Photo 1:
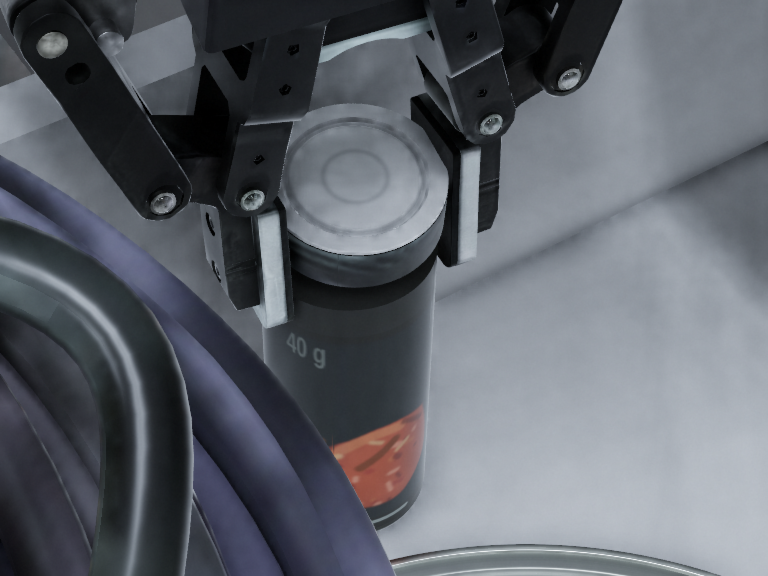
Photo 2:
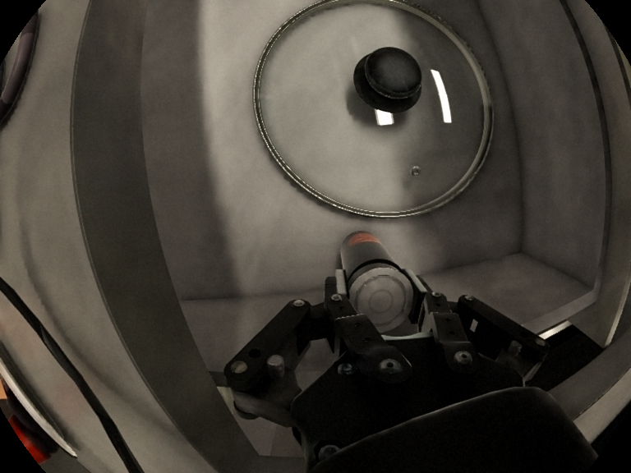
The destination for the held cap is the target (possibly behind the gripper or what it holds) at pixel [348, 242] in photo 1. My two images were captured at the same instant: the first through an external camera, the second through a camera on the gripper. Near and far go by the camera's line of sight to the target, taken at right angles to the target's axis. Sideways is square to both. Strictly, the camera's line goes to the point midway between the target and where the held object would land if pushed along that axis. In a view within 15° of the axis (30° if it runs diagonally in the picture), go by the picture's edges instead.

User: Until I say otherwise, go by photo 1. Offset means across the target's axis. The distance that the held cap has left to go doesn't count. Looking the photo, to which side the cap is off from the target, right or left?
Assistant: Right
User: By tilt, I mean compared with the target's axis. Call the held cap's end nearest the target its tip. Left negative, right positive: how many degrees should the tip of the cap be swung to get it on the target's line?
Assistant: 2.1°
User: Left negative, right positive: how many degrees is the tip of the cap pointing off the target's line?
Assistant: -2.1°
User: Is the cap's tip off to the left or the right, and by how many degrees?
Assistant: The left, 2.1°
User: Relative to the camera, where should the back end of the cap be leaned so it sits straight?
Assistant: Away from the camera
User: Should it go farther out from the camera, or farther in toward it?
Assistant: Farther in toward the camera, 1.3 mm.
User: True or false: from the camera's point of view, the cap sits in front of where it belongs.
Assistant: False
